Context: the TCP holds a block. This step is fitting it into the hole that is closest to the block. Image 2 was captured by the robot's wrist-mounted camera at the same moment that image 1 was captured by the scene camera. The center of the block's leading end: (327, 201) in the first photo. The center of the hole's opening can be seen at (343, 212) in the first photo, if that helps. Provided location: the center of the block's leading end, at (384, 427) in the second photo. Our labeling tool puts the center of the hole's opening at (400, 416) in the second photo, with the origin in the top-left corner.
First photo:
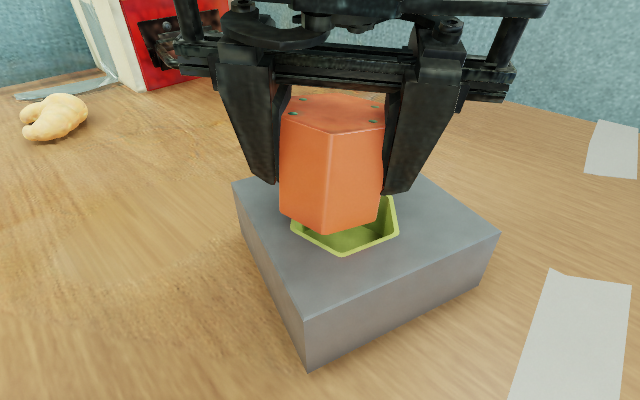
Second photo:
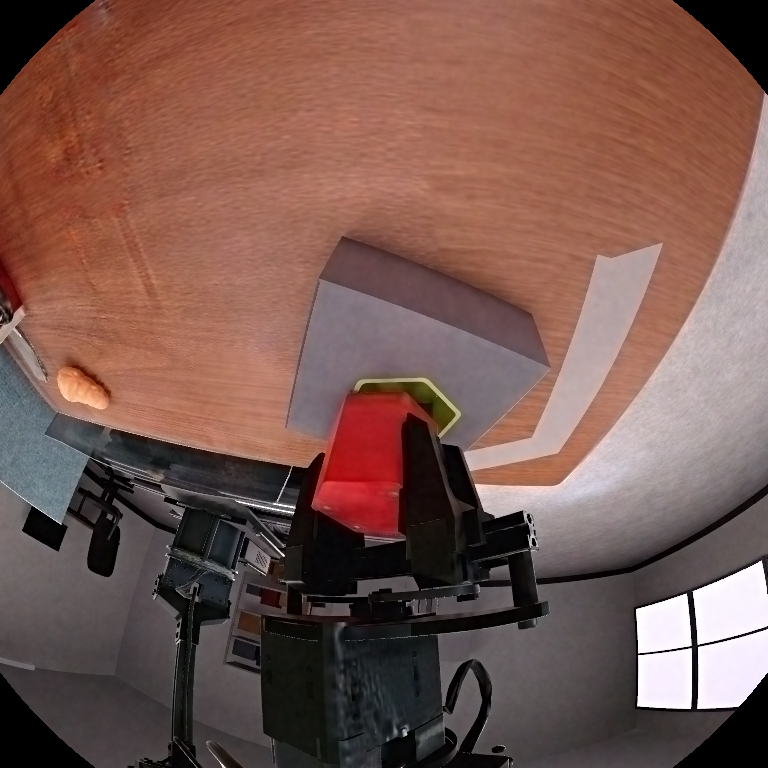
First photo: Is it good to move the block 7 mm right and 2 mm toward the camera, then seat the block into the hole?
Not yet. Tilt the block's tail end 3.9° left and 4.4° toward the camera, pivoting on its leading end. Then make that move, and slide it straight in.
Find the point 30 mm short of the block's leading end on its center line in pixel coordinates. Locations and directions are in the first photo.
(333, 134)
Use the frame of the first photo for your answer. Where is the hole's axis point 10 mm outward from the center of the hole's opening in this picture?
(343, 193)
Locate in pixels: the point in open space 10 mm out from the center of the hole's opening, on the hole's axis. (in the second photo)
(398, 436)
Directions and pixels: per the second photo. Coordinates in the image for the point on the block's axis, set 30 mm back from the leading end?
(375, 490)
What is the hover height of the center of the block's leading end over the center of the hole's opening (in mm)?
4 mm
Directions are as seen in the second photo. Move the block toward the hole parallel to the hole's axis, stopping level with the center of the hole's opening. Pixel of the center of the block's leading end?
(385, 419)
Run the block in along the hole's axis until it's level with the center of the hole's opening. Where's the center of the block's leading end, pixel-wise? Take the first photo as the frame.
(327, 209)
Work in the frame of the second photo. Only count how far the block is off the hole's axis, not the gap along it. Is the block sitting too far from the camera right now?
Yes
